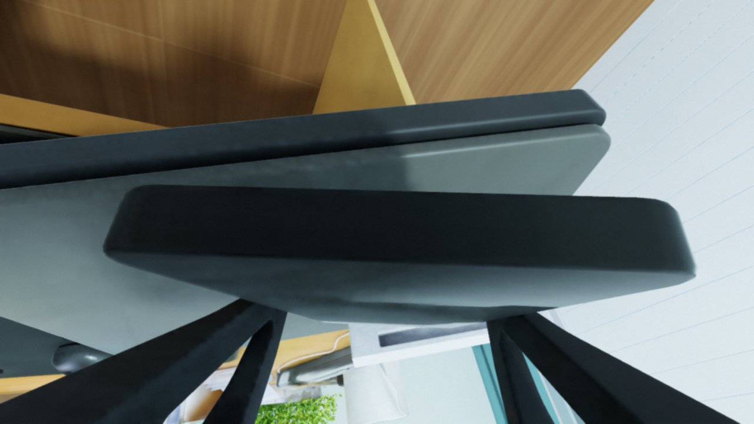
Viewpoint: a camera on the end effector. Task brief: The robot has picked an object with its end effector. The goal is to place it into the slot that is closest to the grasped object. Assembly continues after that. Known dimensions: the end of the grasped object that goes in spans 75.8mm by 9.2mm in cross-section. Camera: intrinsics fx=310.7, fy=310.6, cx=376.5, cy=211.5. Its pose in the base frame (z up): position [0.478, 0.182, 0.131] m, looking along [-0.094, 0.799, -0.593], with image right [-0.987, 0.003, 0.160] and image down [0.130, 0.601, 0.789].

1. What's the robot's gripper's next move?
Tilt the object's rear end 3° to the left and 14° further from the camera, pivoting on its leading end. Twist it 12° anticlockwise, as seen from its rear end. Shift the object 31 mm to the right and 11 mm further from the camera. Then guide it straight in.
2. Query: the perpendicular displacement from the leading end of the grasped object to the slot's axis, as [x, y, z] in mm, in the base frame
[-32.3, 0.0, 4.8]
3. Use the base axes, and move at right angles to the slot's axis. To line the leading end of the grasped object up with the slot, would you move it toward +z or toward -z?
+z
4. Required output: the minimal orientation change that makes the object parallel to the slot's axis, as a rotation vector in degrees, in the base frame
[14, 0, -4]
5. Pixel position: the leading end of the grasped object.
[387, 317]
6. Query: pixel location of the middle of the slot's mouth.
[435, 329]
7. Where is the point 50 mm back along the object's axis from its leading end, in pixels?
[387, 310]
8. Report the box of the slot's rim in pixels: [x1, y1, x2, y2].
[377, 312, 492, 347]
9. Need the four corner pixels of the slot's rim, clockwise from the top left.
[377, 331], [487, 312], [492, 327], [379, 347]
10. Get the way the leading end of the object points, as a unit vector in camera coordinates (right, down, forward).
[0.03, 0.38, 0.92]
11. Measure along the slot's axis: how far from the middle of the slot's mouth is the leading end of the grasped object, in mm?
26 mm
